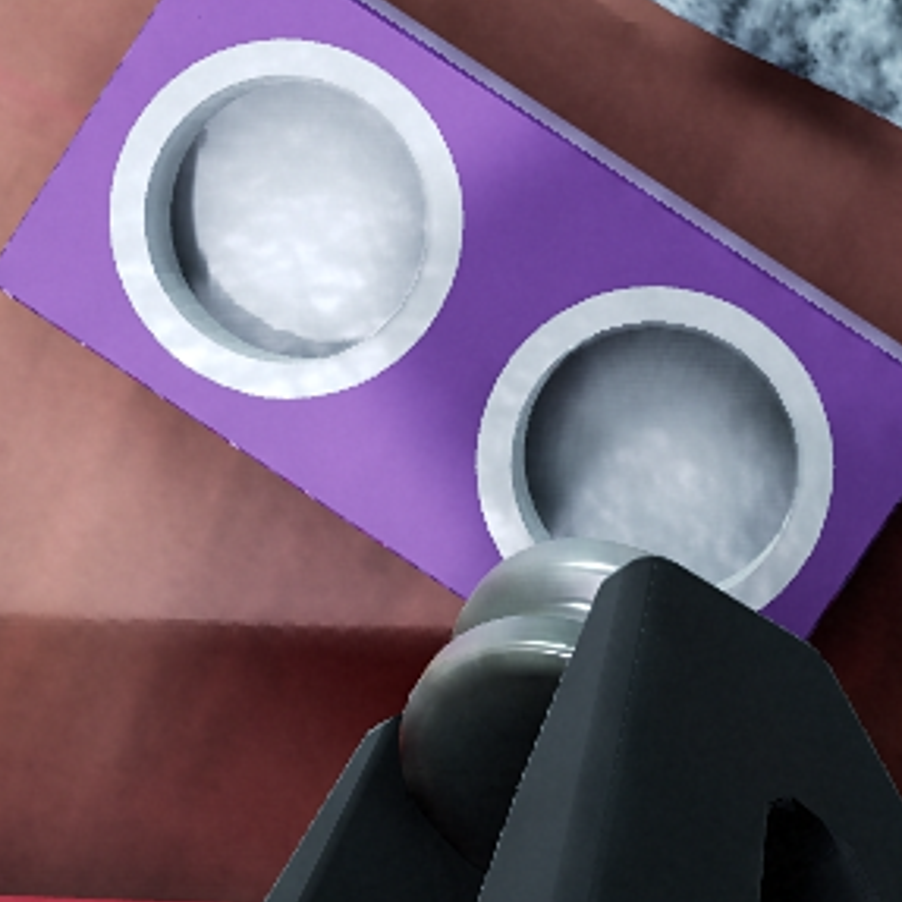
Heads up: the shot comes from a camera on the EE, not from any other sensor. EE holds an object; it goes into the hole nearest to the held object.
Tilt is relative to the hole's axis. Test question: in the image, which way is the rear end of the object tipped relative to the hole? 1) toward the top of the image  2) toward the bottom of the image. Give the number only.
2
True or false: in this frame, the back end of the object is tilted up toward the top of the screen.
False
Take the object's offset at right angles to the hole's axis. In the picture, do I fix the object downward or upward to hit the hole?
Fix it upward in the picture.
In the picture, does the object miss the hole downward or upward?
It misses downward in the picture.
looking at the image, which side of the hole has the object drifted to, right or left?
right
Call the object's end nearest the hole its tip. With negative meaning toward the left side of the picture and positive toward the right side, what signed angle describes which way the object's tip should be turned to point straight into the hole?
-10°
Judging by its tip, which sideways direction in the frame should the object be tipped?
Left
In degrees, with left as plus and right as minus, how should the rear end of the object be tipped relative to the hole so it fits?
-10°
